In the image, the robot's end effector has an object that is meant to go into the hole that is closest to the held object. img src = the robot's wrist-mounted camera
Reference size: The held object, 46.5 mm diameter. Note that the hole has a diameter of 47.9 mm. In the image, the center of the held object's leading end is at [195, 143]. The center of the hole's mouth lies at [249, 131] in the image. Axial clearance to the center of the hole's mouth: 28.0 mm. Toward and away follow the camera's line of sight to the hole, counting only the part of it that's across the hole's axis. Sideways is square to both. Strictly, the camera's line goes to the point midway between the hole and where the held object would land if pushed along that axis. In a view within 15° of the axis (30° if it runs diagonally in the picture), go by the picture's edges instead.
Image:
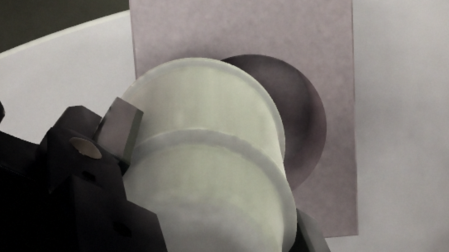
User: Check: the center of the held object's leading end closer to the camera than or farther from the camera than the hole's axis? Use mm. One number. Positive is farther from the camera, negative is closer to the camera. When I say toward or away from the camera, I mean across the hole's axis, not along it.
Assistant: -11.1

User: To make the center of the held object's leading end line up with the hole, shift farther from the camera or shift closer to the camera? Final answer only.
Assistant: Farther
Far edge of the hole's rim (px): [277, 199]
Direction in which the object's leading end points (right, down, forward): [0.04, -0.21, 0.98]
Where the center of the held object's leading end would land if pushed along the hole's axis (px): [189, 117]
